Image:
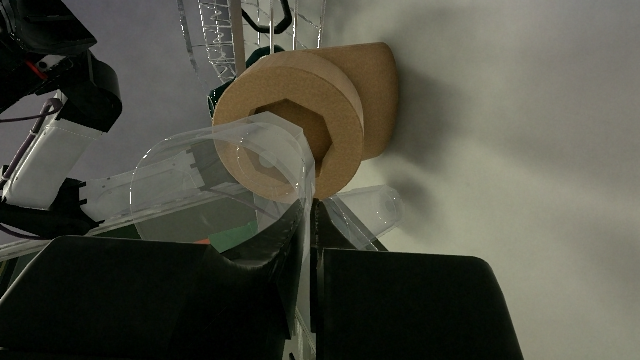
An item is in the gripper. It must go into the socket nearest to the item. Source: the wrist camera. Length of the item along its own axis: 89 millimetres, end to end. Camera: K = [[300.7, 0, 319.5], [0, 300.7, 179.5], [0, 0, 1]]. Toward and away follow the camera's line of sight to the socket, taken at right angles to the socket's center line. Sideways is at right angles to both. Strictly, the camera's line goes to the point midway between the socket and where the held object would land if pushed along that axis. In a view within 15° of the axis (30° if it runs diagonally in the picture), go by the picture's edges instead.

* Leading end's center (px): (269, 157)
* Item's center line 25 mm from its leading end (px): (259, 170)
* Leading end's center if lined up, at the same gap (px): (281, 159)
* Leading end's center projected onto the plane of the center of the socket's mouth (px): (275, 143)
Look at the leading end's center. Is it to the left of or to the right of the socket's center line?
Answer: Left
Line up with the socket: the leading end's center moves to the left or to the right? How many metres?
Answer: 0.0087 m right
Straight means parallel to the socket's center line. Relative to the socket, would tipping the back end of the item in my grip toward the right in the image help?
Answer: Yes
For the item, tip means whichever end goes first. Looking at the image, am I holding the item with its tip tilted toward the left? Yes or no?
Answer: No
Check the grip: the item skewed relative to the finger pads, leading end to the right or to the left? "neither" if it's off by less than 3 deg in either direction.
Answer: Right
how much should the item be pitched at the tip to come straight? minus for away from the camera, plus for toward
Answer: +10°
